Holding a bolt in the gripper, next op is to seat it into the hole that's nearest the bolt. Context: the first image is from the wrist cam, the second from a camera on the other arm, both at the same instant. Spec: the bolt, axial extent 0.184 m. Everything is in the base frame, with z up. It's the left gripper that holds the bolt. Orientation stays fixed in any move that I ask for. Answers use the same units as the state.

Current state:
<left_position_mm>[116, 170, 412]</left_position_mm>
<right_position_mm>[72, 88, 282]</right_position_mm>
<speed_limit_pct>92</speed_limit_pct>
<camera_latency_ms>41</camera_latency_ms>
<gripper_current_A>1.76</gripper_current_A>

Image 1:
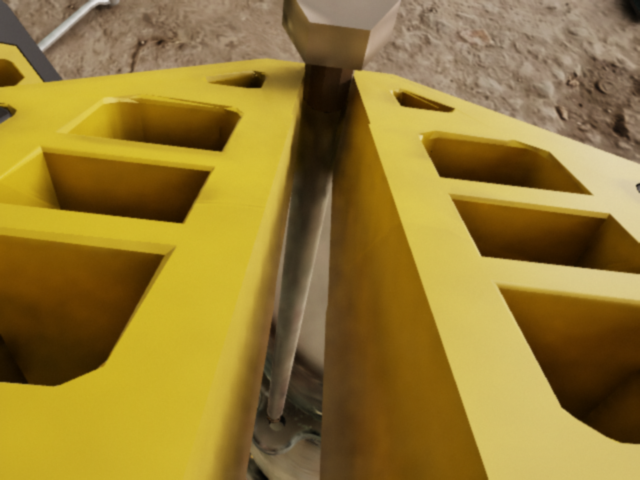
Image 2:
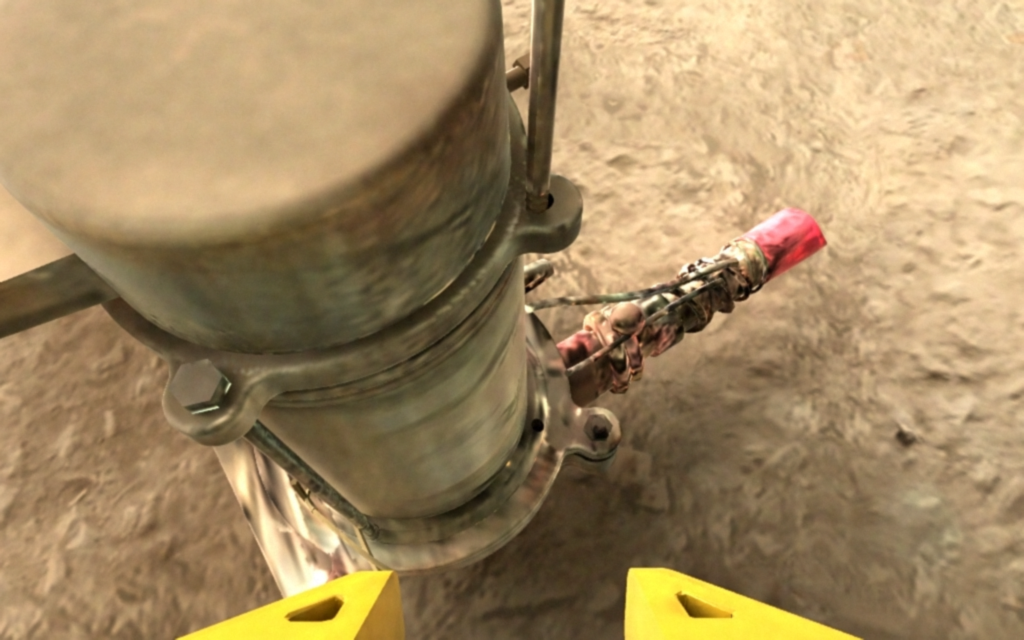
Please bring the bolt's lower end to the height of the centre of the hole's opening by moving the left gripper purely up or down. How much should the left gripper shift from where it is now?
[0, 0, 0]
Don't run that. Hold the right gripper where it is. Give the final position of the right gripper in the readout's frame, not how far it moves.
[72, 88, 282]
